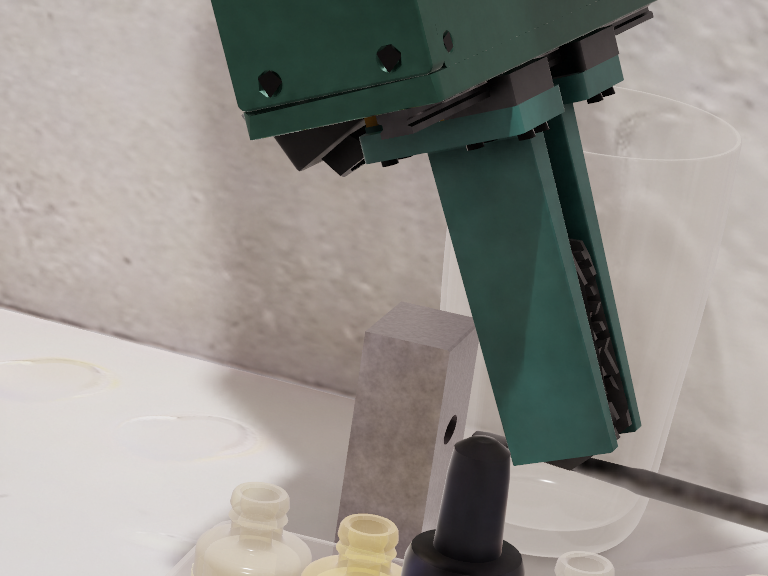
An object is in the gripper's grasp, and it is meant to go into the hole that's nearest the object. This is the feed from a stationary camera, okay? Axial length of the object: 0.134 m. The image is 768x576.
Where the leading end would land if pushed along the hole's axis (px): [446, 426]

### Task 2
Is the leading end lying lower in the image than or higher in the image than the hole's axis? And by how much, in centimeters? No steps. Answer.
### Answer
Higher, 0.04 cm

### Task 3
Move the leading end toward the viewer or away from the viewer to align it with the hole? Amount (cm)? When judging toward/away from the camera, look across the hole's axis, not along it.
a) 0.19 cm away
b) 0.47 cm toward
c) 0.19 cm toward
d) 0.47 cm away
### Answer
d

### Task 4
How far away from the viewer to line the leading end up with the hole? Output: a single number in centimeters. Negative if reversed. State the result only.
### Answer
0.47
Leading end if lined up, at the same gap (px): [478, 436]
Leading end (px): [474, 433]
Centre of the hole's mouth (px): [450, 429]
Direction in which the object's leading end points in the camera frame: [-0.90, -0.25, 0.35]

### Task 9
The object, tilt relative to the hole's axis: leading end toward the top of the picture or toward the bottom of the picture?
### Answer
Up
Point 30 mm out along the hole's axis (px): [575, 459]
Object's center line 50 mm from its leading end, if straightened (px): [687, 483]

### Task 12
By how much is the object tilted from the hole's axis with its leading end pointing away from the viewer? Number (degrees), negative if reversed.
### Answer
6.1
